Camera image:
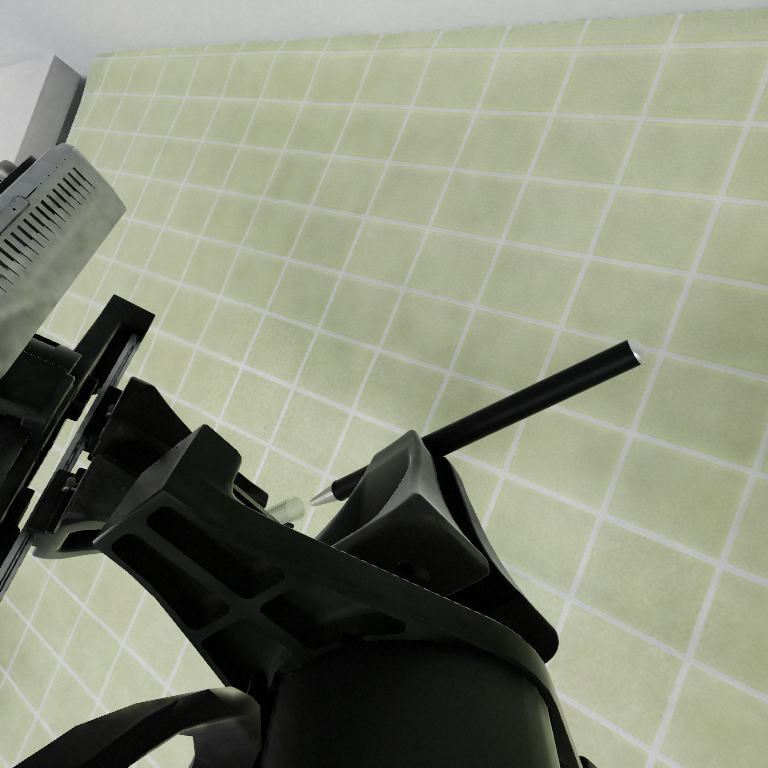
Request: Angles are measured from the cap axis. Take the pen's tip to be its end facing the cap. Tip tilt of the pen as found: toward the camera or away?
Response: As found, the tip is tilted 5° toward the camera.
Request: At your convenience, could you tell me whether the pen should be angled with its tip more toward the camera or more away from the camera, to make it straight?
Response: Away
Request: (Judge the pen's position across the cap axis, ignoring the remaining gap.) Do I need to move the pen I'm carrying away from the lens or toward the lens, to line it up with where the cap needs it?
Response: I need to move it toward the lens.
